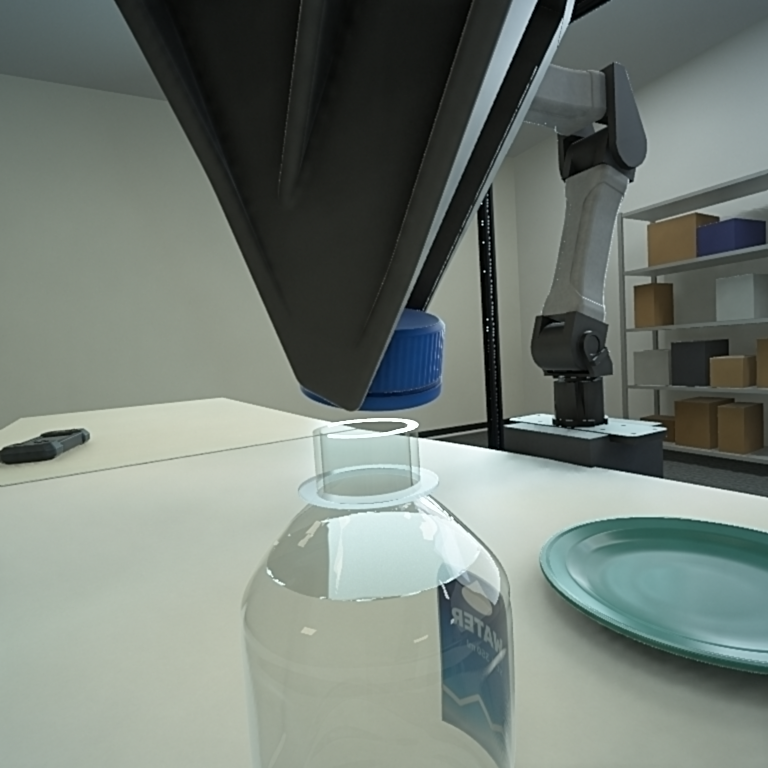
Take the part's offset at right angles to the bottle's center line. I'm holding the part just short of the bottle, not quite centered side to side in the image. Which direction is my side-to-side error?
Rightward.

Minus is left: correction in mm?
-2 mm

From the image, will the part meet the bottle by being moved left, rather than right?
Yes

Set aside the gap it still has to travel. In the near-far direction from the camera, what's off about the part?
It's too near the camera.

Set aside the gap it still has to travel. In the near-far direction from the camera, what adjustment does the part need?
Move it farther from the camera.

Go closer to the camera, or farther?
Farther.

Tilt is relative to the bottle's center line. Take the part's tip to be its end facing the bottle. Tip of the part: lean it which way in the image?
Right

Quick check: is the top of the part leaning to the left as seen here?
No.

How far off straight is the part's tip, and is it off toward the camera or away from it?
15°, away from the camera
